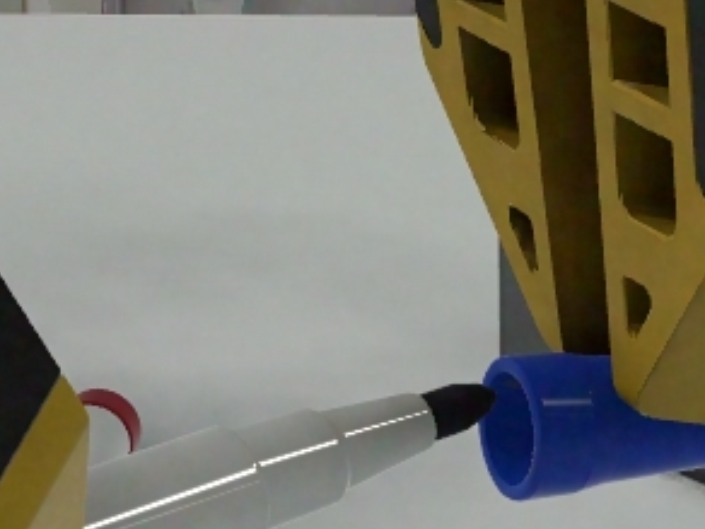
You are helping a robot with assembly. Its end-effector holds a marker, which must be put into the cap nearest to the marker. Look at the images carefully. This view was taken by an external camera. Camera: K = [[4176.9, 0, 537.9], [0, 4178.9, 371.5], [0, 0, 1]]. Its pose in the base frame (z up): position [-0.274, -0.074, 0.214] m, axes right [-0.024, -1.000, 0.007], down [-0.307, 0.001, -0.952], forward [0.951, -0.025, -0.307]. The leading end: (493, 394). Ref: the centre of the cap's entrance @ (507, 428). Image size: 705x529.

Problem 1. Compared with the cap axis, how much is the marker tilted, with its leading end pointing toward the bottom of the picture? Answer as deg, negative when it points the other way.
-11.6

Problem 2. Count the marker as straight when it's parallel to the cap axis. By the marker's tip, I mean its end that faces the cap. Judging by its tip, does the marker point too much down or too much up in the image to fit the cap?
up

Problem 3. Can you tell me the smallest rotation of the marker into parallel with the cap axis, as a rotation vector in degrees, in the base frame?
[7, 4, -11]

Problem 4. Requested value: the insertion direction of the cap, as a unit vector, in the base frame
[0.42, -0.91, -0.04]

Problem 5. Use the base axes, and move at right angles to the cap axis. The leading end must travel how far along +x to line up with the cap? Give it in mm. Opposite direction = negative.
+1.8

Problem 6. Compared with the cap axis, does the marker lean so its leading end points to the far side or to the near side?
Far side

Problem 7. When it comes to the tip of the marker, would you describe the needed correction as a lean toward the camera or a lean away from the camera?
Toward

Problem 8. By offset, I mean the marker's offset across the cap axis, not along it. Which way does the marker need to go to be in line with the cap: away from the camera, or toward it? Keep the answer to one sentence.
It needs to go away from the camera.

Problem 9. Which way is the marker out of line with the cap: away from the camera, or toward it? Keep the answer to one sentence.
It is out of line toward the camera.

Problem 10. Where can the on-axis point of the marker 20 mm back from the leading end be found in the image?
(318, 456)

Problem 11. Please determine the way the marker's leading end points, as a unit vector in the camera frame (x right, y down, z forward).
[0.79, -0.28, 0.54]

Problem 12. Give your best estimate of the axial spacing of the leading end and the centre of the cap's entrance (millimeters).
2.7

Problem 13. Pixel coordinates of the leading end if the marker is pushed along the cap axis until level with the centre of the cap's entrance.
(519, 392)

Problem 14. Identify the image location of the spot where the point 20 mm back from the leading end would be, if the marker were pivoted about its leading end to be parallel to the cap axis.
(296, 414)
